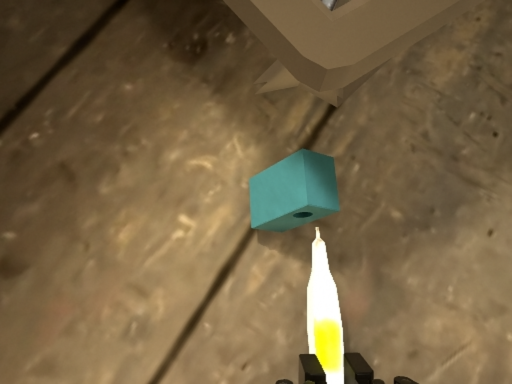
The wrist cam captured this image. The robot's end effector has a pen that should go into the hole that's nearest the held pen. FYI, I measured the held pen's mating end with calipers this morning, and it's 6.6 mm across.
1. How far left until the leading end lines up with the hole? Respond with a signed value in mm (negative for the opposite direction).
+6.4
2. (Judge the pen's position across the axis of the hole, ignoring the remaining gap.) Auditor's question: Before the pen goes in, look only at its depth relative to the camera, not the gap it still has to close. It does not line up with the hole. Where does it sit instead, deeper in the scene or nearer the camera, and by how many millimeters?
Deeper in the scene, 4.2 mm
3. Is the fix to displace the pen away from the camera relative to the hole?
No
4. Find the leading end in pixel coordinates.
(317, 227)
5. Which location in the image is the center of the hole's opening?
(302, 214)
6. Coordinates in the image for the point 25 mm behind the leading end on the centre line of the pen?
(321, 279)
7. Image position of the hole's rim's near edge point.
(302, 212)
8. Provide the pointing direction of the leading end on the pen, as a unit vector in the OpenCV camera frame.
[-0.03, -0.94, 0.33]
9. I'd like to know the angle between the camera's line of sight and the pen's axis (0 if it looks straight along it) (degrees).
75
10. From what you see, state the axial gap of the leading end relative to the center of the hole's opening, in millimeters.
5.6
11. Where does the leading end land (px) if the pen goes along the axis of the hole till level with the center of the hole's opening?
(316, 216)
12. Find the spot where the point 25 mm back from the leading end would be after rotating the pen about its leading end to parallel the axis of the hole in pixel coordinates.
(322, 279)
